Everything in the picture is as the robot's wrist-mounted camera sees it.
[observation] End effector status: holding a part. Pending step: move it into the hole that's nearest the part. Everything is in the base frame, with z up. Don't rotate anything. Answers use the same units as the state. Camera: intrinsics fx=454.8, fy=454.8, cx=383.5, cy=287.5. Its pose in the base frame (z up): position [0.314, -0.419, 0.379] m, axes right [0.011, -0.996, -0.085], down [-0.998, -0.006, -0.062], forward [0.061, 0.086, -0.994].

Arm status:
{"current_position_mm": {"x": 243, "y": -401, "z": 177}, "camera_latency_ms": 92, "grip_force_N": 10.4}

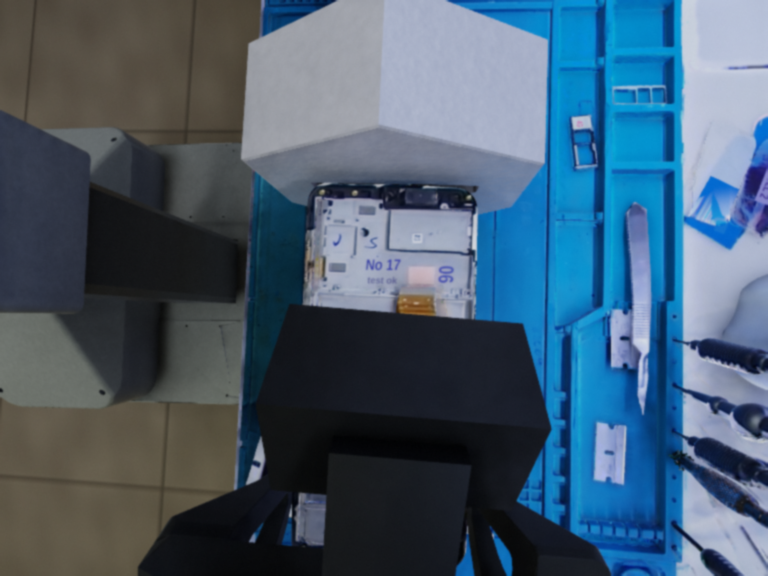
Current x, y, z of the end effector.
{"x": 243, "y": -401, "z": 177}

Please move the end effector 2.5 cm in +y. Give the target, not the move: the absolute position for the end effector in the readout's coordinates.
{"x": 243, "y": -376, "z": 177}
